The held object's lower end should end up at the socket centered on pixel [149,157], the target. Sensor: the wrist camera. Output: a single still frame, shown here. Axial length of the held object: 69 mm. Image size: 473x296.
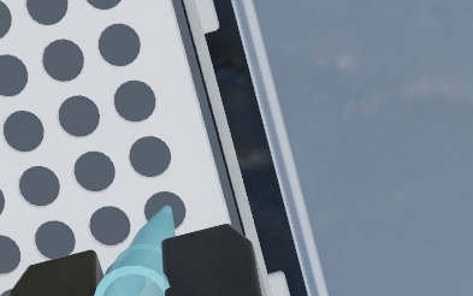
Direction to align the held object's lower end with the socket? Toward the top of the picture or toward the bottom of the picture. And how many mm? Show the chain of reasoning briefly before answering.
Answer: Leading end at (167, 210), socket at (149, 157)
Gap along the axis ≈ 18.9 mm
Pushed straight in, it lands at (170, 193)
Its miss has a component of 35.9 px toward the bottom of the picture
Scale that way ≈ 5.42 px/mm
Offset = 35.9 / 5.42 = 6.6 mm
Answer: Up, 6.6 mm
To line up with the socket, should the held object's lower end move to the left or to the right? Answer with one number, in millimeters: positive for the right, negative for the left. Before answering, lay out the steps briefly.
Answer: Leading end at (167, 210), socket at (149, 157)
Gap along the axis ≈ 18.9 mm
Pushed straight in, it lands at (170, 193)
Its miss has a component of 20.3 px to the right
Scale that way ≈ 5.47 px/mm
Offset = 20.3 / 5.47 = 3.7 mm
Answer: -3.7
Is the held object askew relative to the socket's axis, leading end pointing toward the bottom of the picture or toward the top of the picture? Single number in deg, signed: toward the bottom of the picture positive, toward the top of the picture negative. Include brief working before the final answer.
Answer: Leading end at (167, 210)
50 mm back along its center line: (145, 269)
If it were straight, that would be at (155, 273)
The difference has a component of 3.5 px toward the top of the picture
At about 7.62 px/mm, that's 3.5 / 7.62 = 0.5 mm
Its tail end leans asin(0.5 / 50) = 1° that way, so its leading end points toward the bottom of the picture
Answer: 1
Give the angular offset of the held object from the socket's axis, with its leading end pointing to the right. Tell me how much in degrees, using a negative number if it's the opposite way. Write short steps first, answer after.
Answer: Leading end at (167, 210)
50 mm back along its center line: (145, 269)
If it were straight, that would be at (155, 273)
The difference has a component of 9.9 px to the left
At about 7.78 px/mm, that's 9.9 / 7.78 = 1.3 mm
Its tail end leans asin(1.3 / 50) = 1° that way, so its leading end points to the right
Answer: 1
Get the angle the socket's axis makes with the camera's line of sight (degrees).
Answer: 7°
